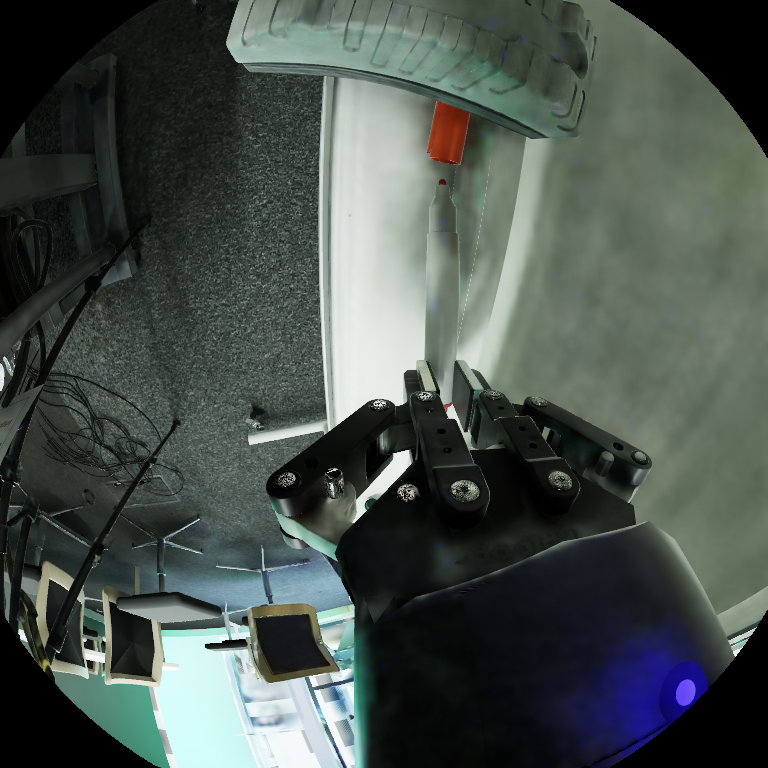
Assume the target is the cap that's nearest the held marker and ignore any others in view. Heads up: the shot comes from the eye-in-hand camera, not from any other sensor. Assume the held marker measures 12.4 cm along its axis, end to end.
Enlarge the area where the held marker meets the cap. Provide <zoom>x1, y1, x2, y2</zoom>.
<zoom>400, 130, 500, 230</zoom>
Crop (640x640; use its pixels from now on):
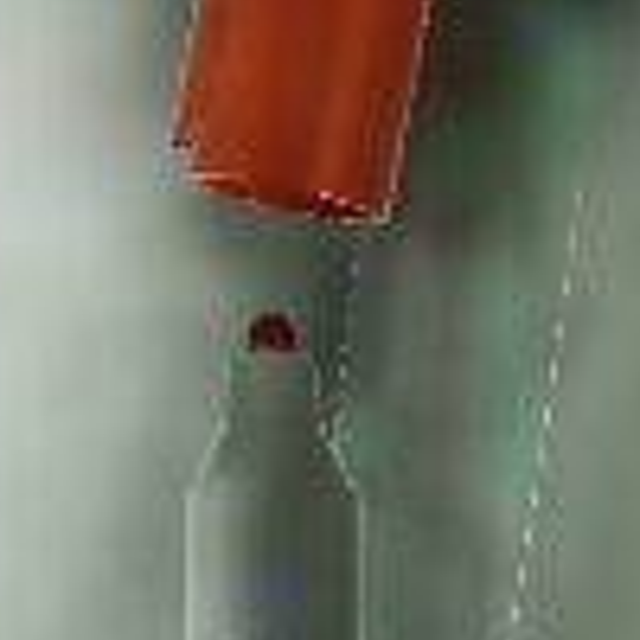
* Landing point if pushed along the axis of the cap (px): [295, 200]
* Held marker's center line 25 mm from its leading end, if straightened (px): [210, 602]
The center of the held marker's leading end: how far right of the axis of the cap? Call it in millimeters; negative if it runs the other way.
0.6
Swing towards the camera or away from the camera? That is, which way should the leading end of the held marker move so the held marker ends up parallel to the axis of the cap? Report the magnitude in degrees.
Towards, 16.6°
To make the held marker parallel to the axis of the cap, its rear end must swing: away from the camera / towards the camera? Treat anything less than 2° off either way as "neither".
Away
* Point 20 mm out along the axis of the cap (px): [240, 426]
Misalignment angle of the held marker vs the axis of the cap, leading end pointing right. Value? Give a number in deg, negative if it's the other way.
-11.6
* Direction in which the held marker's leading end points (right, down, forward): [0.00, -0.95, -0.31]
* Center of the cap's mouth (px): [287, 199]
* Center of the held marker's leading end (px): [270, 317]
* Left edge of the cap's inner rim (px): [199, 180]
